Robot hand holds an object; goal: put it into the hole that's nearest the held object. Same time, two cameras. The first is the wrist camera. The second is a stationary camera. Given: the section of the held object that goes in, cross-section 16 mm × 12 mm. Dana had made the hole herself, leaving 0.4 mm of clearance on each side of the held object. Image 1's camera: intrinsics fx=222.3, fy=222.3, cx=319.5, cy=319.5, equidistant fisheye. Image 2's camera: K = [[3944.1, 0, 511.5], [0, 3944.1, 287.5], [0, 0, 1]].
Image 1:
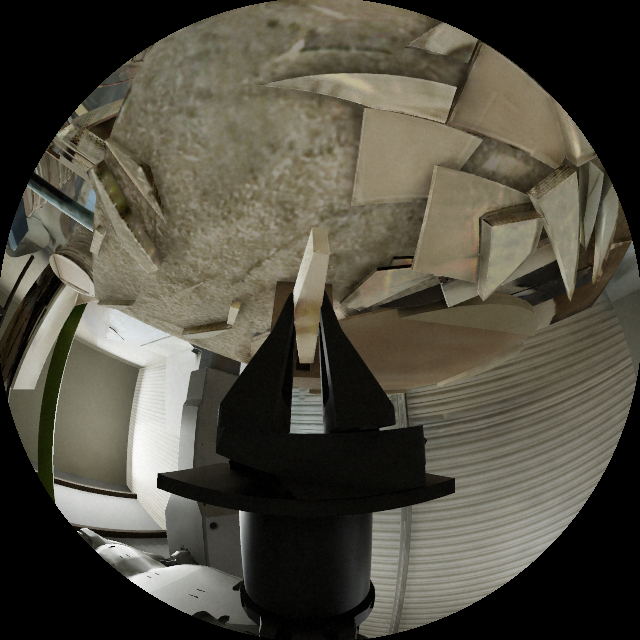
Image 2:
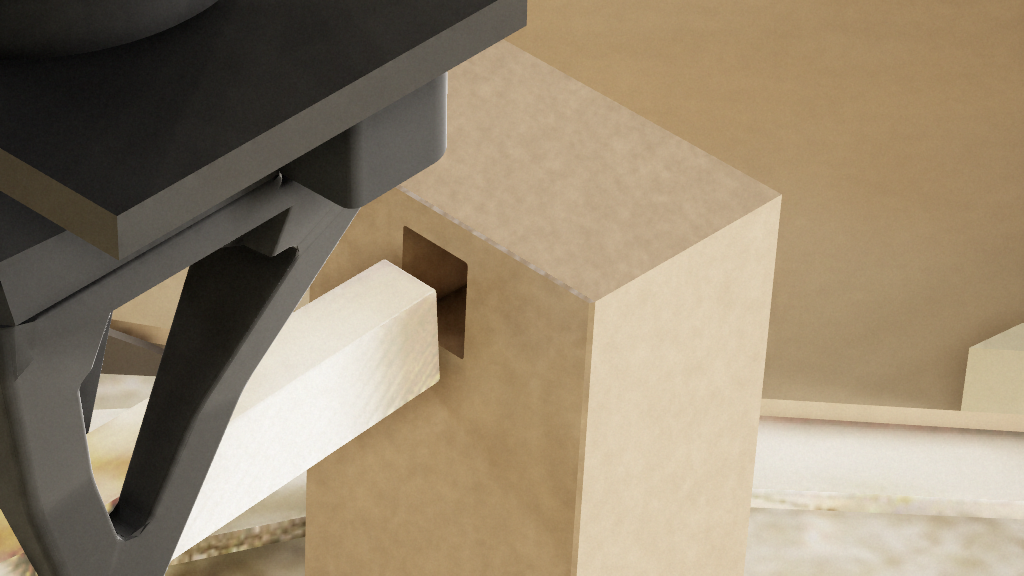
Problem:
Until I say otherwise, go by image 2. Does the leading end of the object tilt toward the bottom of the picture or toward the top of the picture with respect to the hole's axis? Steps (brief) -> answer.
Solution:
Leading end at (414, 318)
50 mm back along its center line: (152, 479)
If it were straight, that would be at (148, 466)
The difference has a component of 13.1 px toward the bottom of the picture
At about 7.46 px/mm, that's 13.1 / 7.46 = 1.8 mm
Its back end leans asin(1.8 / 50) = 2° that way, so its leading end points toward the top of the picture
Answer: Up

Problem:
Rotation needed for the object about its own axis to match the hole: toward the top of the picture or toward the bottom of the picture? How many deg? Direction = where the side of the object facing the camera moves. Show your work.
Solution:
Across its leading end, its midline runs from (412, 272) to (416, 363)
Matched to the hole, that would run from (414, 273) to (414, 362)
So it's rolled about 3° toward the top of the picture
Answer: Down, 3 deg

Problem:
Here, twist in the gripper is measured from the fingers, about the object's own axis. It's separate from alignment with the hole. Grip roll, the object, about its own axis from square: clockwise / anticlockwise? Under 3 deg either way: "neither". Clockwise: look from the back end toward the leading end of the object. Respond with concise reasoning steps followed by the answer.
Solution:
Across its leading end, its midline runs from (412, 272) to (416, 363)
Square in the fingers, that would run from (414, 273) to (414, 363)
So it's rolled about 2° anticlockwise
Answer: neither

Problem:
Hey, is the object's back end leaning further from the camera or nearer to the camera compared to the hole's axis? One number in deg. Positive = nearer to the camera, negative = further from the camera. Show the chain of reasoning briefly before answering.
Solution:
If it were straight, the object would be seen about 55° from end-on
It's seen about 56° from end-on
Its back end leans 56 - 55 = 1° further from the camera, so its leading end points nearer to the camera
Answer: -1

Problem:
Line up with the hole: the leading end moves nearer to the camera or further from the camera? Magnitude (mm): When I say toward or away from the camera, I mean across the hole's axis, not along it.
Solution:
Nearer, 5.0 mm

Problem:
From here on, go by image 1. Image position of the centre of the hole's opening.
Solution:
(303, 360)

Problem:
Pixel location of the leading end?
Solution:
(306, 354)

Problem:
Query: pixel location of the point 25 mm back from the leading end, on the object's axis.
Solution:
(306, 341)

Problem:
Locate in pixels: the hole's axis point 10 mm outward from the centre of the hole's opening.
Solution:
(303, 356)

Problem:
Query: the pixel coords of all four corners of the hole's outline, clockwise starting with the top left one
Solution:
(296, 350), (311, 351), (311, 370), (295, 370)

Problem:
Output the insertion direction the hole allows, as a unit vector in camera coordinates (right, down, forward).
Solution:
[-0.08, 0.48, 0.87]

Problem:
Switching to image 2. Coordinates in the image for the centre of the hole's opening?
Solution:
(433, 292)

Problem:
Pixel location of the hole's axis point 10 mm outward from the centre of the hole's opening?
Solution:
(382, 320)

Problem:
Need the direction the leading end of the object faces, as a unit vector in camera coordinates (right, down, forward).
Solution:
[0.69, -0.43, 0.59]

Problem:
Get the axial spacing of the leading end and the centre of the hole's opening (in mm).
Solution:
1.5 mm

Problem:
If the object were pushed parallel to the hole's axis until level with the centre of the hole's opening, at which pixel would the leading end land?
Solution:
(421, 314)

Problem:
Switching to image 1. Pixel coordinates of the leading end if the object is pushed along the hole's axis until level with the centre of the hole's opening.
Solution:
(306, 355)

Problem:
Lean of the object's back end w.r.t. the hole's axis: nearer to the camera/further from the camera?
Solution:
Further

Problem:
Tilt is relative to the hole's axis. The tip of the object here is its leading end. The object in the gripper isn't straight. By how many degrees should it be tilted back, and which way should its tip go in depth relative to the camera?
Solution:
2°, tip away from the camera
